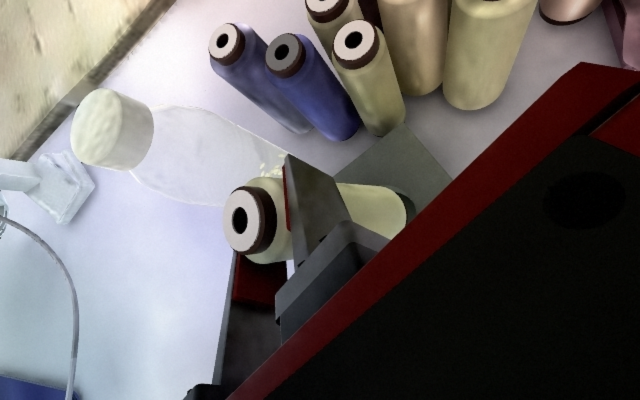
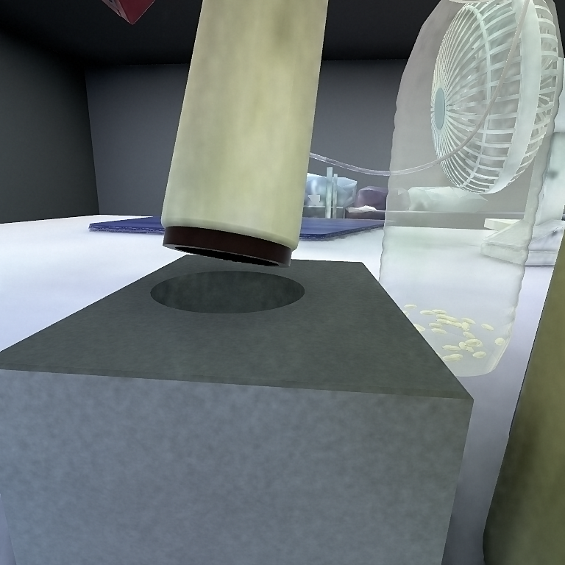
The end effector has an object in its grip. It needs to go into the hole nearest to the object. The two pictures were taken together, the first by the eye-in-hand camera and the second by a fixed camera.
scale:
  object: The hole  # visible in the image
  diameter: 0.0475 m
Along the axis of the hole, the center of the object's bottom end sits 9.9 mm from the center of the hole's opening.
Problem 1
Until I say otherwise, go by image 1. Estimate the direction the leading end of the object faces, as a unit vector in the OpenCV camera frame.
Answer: [0.63, 0.03, 0.77]
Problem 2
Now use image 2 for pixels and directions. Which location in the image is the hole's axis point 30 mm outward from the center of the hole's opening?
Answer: (229, 190)
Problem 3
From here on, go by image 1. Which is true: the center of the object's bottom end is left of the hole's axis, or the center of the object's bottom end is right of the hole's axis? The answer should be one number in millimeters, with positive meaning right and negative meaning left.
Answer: 0.4
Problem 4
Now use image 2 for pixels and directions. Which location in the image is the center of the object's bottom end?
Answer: (228, 257)
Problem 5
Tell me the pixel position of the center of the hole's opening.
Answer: (230, 287)
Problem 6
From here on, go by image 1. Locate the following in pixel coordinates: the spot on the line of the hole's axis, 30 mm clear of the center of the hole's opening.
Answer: (375, 213)
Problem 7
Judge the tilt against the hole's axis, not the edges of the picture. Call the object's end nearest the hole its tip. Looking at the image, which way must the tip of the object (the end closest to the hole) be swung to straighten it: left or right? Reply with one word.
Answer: left
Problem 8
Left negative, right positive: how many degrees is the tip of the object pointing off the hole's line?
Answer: 17°
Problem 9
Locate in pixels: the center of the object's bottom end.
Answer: (381, 216)
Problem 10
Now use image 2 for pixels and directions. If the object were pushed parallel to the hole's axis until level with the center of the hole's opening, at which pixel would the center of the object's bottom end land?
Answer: (228, 287)
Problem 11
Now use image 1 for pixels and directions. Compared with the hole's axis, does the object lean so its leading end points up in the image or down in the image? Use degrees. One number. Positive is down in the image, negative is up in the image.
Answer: -4
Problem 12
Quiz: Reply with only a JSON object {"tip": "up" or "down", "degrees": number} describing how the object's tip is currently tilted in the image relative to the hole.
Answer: {"tip": "up", "degrees": 4}
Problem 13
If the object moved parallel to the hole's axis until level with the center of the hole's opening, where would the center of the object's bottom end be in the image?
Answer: (383, 216)
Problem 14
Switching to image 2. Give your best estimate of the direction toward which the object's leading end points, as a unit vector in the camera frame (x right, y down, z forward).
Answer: [-0.16, 0.99, -0.02]
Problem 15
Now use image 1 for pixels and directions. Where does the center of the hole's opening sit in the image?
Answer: (383, 216)
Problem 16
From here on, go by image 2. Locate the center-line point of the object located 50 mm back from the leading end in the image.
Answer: (253, 100)
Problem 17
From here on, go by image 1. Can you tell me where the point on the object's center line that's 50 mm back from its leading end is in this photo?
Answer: (341, 217)
